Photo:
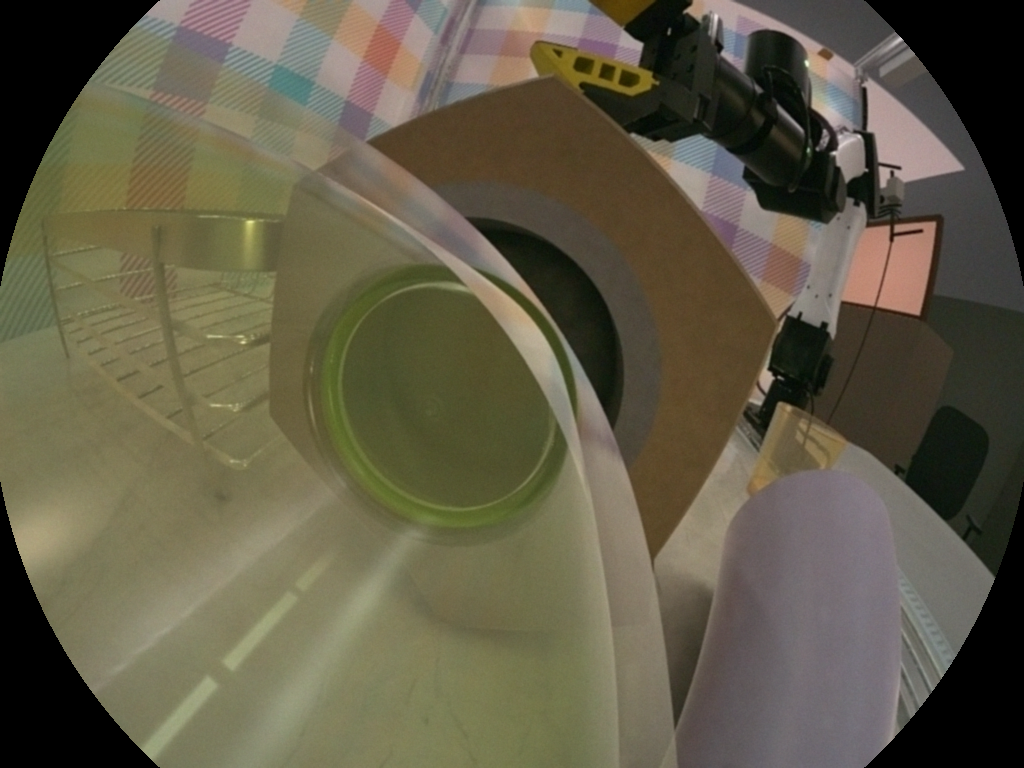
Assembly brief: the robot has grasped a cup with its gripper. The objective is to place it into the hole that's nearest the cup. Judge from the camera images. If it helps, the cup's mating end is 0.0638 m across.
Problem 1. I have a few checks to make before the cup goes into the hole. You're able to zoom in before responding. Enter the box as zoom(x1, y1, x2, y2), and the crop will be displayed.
zoom(210, 80, 820, 690)
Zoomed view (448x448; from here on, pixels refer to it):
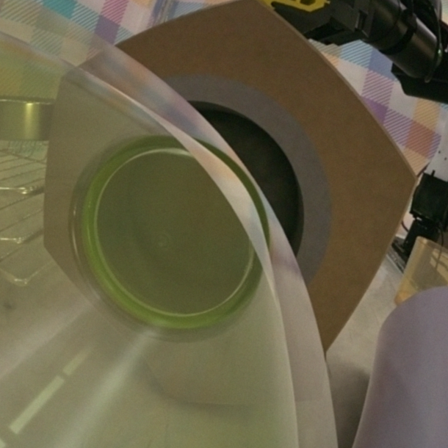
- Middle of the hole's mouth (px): (184, 219)
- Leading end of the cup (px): (167, 237)
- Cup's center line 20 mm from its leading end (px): (132, 262)
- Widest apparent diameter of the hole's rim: 222 px
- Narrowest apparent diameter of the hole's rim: 204 px
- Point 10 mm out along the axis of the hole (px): (170, 231)
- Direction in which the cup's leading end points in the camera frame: [0.21, -0.23, 0.95]
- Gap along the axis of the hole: 1.8 mm
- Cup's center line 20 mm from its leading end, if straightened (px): (132, 267)
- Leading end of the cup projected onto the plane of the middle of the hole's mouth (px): (169, 235)
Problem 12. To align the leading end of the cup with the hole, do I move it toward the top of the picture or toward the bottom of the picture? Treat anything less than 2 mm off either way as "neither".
Up
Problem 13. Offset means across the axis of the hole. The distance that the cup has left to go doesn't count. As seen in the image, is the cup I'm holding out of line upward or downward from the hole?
downward
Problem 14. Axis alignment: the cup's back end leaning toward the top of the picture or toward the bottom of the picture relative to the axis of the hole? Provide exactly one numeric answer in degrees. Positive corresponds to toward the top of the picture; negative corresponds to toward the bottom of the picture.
4
